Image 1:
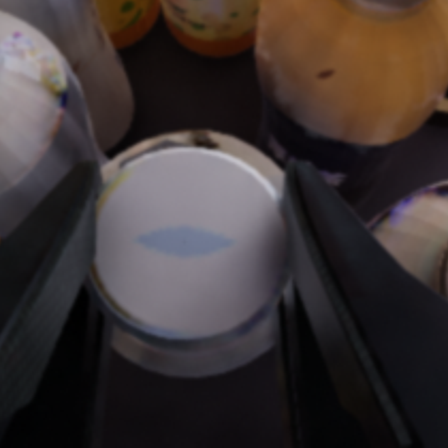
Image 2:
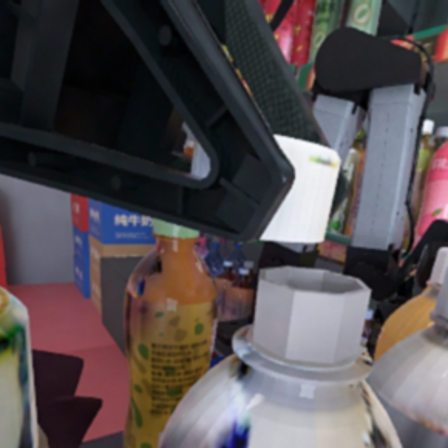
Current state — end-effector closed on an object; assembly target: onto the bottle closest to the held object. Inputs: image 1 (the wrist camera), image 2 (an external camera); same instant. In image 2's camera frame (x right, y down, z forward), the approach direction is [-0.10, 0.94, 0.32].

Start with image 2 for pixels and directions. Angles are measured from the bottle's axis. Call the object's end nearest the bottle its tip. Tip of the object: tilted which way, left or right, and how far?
3° to the left

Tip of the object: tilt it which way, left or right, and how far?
3° to the right
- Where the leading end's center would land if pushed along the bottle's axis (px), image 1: (193, 275)
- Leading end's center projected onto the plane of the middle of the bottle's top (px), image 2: (250, 268)

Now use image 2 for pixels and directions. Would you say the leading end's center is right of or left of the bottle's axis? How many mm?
14 mm left

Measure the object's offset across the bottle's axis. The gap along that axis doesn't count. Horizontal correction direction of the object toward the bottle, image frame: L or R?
R
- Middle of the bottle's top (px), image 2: (312, 278)

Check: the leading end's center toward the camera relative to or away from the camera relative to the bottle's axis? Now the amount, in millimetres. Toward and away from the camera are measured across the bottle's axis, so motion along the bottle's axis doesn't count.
2 mm away
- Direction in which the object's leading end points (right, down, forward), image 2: [-0.16, 0.93, 0.34]
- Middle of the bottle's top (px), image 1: (173, 202)
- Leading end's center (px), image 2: (254, 230)
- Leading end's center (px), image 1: (191, 268)
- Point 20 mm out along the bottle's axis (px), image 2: (327, 184)
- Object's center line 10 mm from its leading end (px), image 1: (187, 254)
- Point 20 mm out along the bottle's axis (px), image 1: (165, 170)

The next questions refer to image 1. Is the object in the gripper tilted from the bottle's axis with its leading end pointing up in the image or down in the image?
Down
